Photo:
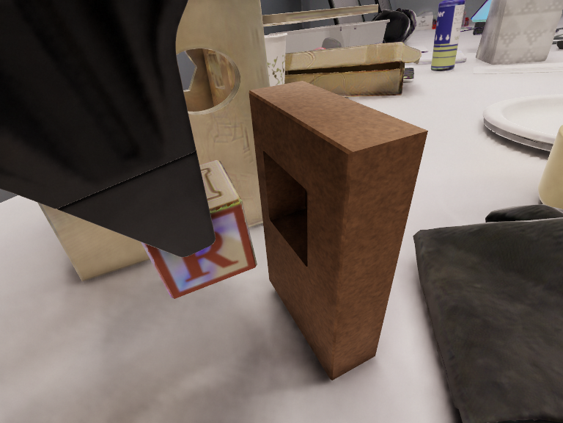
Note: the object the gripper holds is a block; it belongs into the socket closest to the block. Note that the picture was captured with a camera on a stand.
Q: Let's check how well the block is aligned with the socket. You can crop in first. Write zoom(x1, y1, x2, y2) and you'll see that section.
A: zoom(80, 60, 340, 320)
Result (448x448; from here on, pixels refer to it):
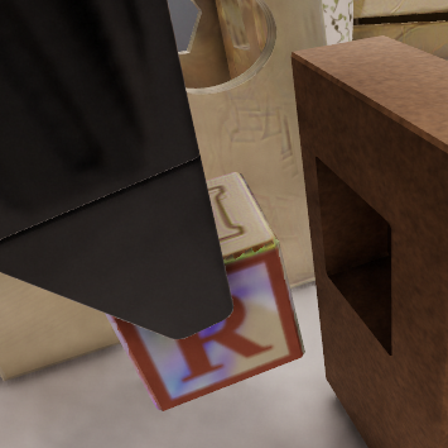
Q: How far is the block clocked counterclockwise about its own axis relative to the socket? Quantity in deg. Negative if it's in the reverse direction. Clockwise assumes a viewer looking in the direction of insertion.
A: 0
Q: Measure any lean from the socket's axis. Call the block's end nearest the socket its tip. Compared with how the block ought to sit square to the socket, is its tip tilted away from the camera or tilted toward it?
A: Toward it
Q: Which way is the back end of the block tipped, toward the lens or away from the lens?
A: Away from the lens
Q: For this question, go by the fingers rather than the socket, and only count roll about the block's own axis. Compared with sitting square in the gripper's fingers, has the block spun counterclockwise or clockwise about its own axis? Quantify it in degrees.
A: 0°
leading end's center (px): (273, 261)
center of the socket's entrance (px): (352, 254)
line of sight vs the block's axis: 84°
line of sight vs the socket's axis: 70°
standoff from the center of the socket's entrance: 16.2 mm
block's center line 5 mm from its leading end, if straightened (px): (250, 268)
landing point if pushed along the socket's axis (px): (344, 239)
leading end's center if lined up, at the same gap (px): (281, 277)
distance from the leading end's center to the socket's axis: 4.2 mm
